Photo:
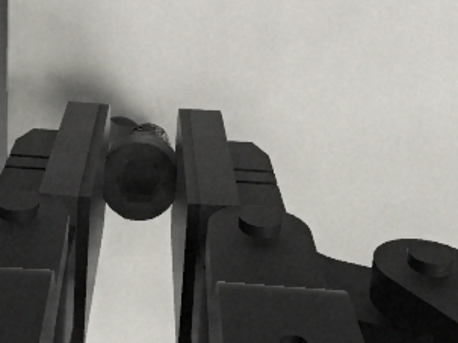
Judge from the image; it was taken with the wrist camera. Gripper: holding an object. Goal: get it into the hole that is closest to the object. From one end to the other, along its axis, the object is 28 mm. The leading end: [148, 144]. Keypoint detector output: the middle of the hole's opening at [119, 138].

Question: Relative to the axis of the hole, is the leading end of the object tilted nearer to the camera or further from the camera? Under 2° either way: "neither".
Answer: Further

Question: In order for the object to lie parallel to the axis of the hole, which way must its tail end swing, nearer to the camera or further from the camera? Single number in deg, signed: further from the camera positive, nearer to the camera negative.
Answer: 16

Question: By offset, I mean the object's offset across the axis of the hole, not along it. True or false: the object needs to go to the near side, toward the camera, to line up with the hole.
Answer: False

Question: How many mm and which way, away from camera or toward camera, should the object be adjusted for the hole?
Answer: 2.2 mm away from the camera.
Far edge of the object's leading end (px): [144, 165]
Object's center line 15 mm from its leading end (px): [143, 162]
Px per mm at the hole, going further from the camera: 4.8
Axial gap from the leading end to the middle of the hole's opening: 4.0 mm
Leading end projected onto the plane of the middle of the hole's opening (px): [150, 134]
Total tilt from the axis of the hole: 16°
